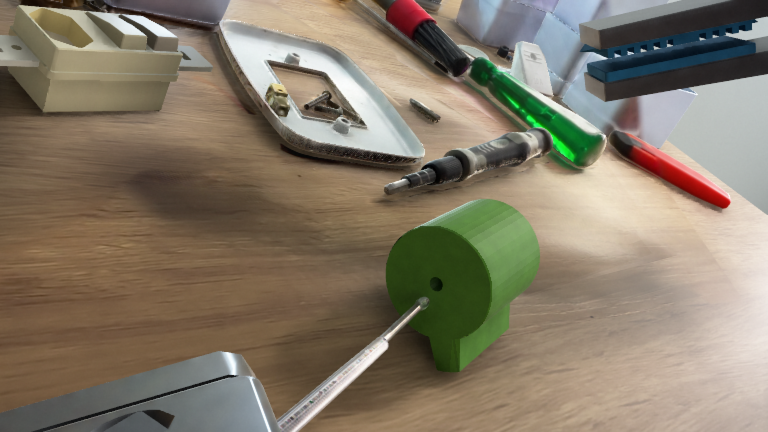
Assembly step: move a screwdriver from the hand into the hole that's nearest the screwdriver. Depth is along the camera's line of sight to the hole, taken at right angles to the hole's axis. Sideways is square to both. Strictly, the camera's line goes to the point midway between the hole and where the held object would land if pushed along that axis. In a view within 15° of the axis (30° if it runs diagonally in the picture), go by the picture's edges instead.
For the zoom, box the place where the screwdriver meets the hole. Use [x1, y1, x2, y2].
[360, 250, 460, 350]
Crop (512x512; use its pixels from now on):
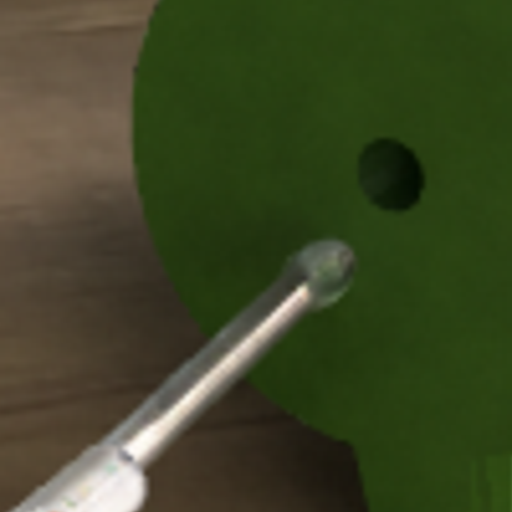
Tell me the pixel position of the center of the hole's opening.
[389, 175]
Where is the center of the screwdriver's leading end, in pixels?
[335, 259]
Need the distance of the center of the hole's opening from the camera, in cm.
26.9 cm
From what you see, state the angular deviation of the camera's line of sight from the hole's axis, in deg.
33
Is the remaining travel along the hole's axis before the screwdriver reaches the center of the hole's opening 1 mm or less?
Yes
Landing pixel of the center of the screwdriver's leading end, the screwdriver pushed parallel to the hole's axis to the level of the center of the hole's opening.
[336, 259]
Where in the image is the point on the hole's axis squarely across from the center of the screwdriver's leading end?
[389, 175]
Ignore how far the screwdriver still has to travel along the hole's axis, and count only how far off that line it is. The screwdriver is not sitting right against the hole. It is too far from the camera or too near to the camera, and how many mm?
Too far from the camera, by 7.2 mm.
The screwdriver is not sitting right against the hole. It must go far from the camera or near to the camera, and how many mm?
Near to the camera, by 7.2 mm.
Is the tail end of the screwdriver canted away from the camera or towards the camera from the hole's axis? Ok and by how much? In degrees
0 deg
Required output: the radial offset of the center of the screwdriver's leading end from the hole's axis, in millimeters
7.7
